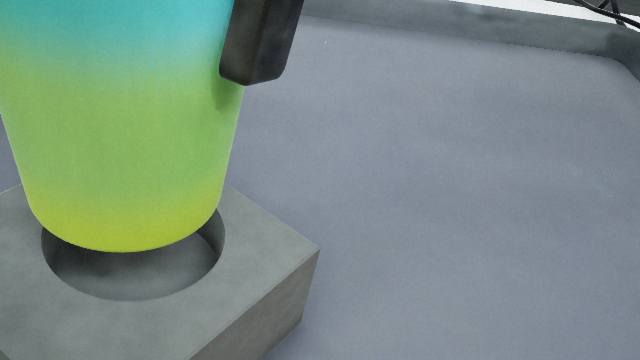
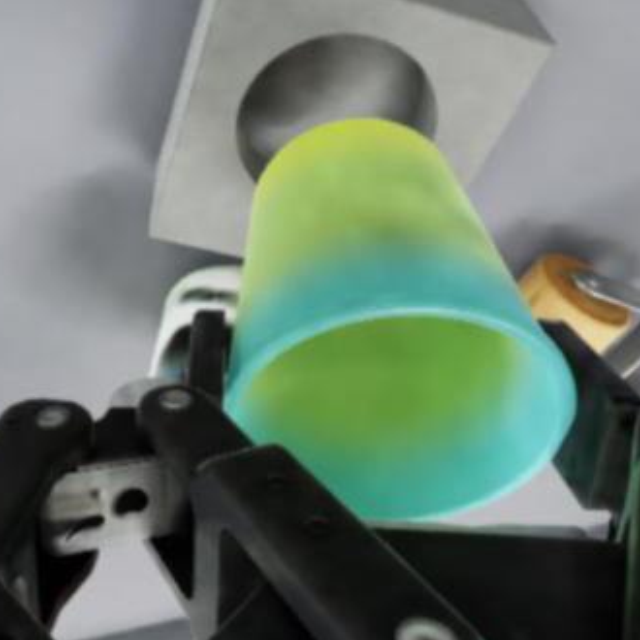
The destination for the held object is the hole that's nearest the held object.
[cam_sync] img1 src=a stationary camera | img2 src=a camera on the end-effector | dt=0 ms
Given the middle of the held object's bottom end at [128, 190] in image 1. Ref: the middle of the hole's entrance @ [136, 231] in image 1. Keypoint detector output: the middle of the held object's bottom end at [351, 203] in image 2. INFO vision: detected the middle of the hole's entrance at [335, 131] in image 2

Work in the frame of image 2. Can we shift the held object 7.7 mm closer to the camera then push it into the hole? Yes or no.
Yes. It's already straight, so go ahead.
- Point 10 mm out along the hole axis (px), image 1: [136, 208]
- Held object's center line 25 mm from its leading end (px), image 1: [126, 116]
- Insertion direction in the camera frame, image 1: [-0.18, 0.76, 0.62]
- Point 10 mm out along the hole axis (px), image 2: [339, 150]
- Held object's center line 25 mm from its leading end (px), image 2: [362, 264]
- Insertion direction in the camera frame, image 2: [0.00, -0.68, 0.73]
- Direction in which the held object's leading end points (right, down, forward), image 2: [0.03, -0.68, 0.73]
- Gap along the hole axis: 23.9 mm
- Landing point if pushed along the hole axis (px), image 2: [341, 153]
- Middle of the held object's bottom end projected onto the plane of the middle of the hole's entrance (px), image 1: [129, 248]
